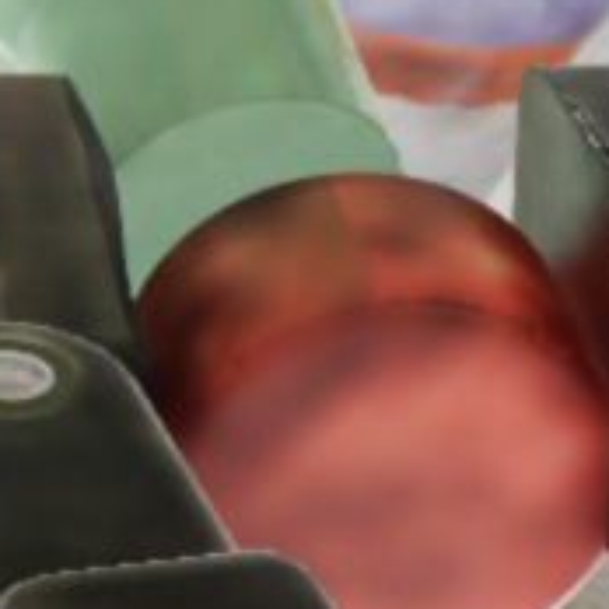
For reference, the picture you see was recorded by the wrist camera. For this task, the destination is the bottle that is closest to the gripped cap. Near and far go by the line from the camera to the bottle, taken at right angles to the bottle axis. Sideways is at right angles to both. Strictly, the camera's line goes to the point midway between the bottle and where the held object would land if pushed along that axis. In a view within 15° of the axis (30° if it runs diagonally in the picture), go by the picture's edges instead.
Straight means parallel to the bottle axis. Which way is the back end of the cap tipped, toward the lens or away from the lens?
Toward the lens
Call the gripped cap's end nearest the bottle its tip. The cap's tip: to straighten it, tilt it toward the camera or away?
Toward, by 16.3°.
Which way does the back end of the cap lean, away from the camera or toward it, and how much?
Toward the camera, 16.3 degrees.
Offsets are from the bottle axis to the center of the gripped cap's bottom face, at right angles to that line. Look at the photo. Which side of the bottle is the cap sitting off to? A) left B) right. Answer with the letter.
B
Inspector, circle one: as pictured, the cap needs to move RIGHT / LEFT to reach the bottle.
Left
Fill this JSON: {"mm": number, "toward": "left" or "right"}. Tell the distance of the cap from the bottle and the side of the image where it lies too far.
{"mm": 2.3, "toward": "right"}
